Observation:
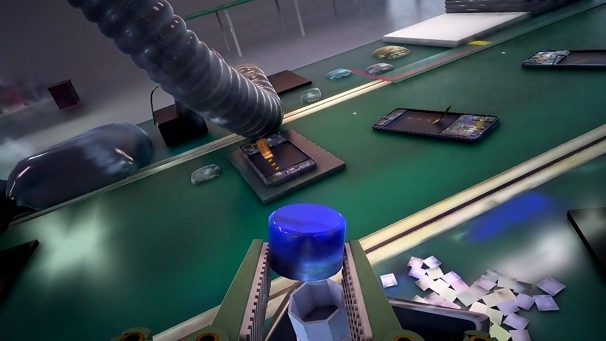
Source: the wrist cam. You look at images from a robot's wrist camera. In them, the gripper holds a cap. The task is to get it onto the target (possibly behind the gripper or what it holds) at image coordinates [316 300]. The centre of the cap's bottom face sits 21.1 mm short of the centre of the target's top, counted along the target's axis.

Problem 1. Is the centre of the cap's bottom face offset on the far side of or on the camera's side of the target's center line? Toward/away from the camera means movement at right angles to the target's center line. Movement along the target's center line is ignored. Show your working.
Bottom at x=305, y=259, target at x=316, y=300
Gap along the axis ≈ 21.1 mm
Pushed straight on, it lands at x=316, y=292
Its miss has a component of 6.7 px away from the camera
Scale that way ≈ 1.54 px/mm
Offset = 6.7 / 1.54 = 4.4 mm
=> Far side
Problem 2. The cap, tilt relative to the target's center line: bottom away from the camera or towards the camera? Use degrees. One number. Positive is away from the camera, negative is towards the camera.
-7
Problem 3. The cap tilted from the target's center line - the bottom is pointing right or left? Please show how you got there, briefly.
Bottom at x=305, y=259
20 mm back along its center line: x=307, y=220
If it were straight, that would be at x=294, y=225
The difference has a component of 13.9 px right
At about 2.28 px/mm, that's 13.9 / 2.28 = 6.1 mm
Its top leans asin(6.1 / 20) = 18° that way, so its bottom points left
=> Left
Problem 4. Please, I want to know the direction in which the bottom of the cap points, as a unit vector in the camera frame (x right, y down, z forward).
[-0.03, 0.95, 0.31]
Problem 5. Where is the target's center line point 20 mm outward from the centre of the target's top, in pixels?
x=306, y=268
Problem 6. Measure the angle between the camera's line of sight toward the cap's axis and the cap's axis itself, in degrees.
59°
